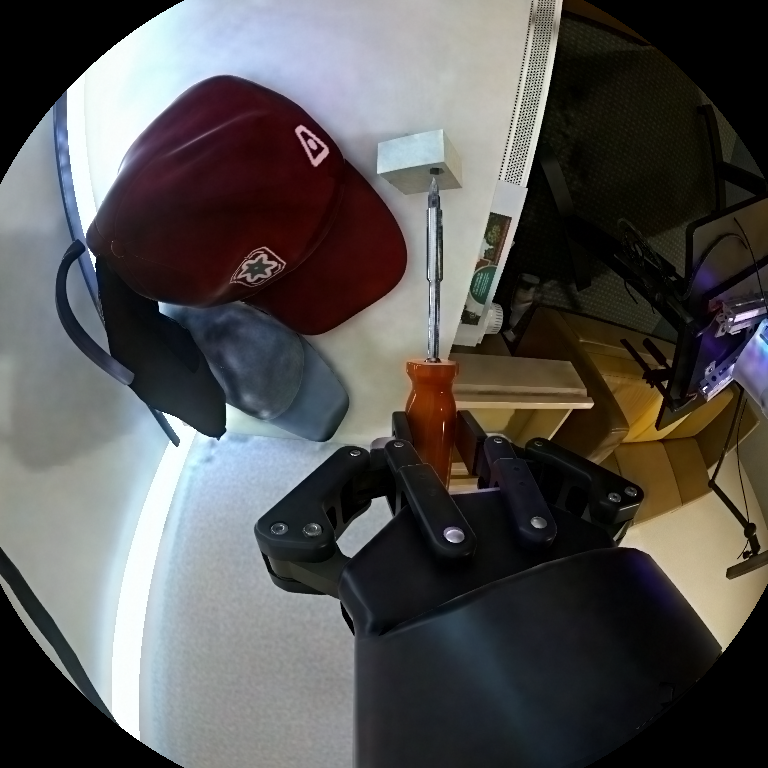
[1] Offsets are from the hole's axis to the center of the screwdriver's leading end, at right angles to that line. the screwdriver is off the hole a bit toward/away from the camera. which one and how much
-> toward, 2.1 mm

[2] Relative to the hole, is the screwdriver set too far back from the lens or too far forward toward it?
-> Too far forward toward the lens, 2.1 mm.

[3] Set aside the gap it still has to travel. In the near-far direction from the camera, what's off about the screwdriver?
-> It's too near the camera.

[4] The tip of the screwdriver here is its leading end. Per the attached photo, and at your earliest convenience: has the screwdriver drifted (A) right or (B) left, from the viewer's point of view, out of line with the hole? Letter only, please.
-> B

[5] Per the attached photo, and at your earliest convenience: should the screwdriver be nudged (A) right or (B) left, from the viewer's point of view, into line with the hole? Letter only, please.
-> A
